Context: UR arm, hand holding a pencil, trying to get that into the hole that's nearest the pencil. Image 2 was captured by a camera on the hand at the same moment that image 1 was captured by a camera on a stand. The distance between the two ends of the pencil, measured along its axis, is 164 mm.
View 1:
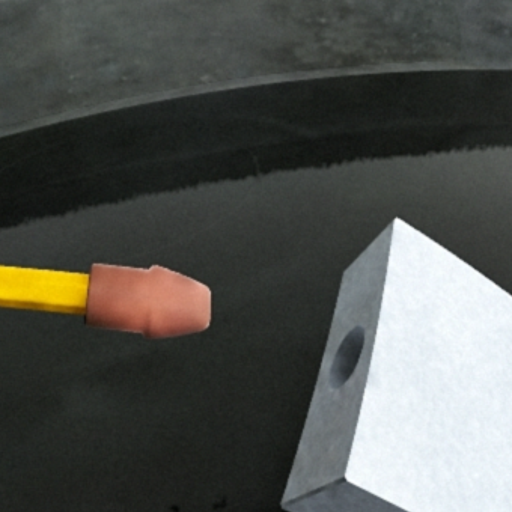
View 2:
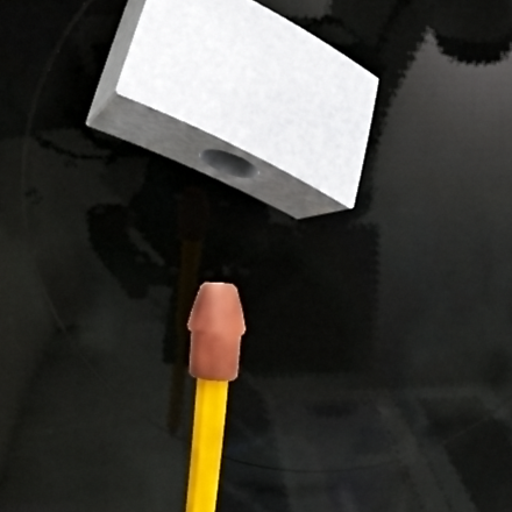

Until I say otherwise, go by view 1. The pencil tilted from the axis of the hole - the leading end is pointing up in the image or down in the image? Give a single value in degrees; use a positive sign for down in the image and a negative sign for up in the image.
-19
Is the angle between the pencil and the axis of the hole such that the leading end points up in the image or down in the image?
Up
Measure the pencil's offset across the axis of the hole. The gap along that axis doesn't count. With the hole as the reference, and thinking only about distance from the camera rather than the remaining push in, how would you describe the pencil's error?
Closer to the camera than the target
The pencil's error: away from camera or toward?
Toward the camera.
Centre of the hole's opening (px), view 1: (346, 357)
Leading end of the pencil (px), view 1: (208, 309)
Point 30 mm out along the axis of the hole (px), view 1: (214, 286)
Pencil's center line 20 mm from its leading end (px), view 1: (101, 296)
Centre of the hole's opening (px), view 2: (229, 164)
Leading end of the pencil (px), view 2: (219, 283)
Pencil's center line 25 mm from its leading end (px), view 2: (212, 386)
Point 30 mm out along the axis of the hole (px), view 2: (197, 277)
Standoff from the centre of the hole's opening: 29.4 mm
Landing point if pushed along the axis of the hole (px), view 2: (249, 173)
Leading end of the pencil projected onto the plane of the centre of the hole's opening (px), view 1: (342, 379)
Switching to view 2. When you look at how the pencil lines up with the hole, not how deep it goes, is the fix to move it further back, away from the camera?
No
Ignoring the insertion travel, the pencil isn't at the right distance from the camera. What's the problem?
It's too far from the camera.
